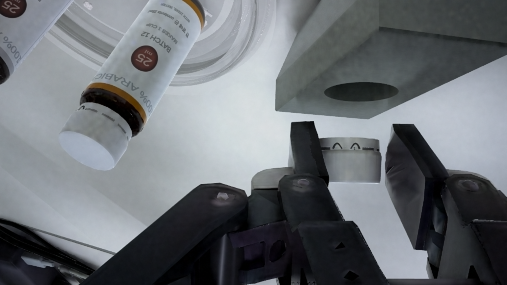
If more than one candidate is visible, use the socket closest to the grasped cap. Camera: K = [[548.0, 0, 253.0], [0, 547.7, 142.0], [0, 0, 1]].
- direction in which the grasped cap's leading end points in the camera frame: [0.02, -1.00, 0.07]
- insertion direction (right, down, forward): [0.03, -0.98, 0.18]
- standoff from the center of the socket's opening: 15.5 mm
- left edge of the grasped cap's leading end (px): (312, 139)
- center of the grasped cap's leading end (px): (345, 139)

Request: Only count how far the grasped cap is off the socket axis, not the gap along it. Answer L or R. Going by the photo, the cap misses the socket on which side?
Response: L

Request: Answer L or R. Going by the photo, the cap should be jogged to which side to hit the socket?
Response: R
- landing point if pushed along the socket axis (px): (345, 92)

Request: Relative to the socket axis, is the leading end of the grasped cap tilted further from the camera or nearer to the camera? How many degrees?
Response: 6° nearer

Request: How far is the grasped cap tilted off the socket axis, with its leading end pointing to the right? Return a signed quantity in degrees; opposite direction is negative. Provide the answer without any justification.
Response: 0
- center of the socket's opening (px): (360, 92)
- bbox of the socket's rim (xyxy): [324, 82, 398, 101]
